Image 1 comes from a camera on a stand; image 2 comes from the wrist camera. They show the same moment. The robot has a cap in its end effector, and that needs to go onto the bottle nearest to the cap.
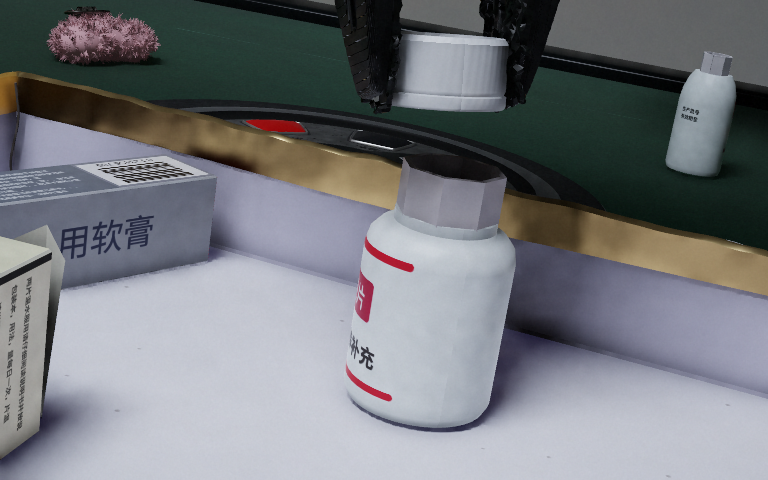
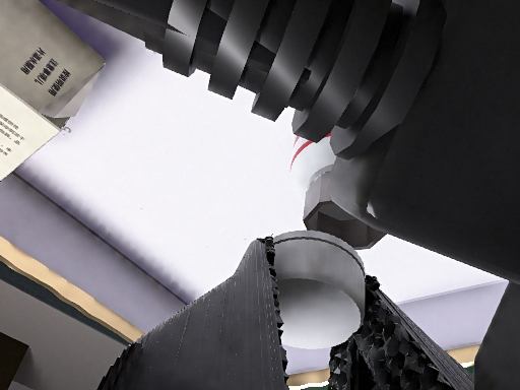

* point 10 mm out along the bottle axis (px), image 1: (462,125)
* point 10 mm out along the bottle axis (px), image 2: (344,254)
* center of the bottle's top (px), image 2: (345,226)
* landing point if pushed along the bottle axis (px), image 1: (426,170)
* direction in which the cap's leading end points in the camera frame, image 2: [0.15, -0.62, 0.77]
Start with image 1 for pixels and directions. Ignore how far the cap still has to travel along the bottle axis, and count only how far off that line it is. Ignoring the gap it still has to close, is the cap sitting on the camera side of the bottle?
Yes
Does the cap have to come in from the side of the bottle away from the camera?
No
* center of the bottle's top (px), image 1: (454,167)
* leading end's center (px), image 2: (308,269)
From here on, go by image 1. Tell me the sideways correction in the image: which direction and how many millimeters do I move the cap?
Right, 6 mm
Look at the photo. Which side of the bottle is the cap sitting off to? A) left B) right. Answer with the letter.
A
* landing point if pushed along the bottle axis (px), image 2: (312,226)
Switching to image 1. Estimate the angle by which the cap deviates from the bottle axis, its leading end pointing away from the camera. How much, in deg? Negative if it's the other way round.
-6
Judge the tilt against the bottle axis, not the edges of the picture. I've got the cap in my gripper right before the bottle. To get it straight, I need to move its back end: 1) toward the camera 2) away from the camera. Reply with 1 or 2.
1
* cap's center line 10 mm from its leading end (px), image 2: (305,299)
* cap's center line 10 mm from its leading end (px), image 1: (441,59)
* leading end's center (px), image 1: (437,104)
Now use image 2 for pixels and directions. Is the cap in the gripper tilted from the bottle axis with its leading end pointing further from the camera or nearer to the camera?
further
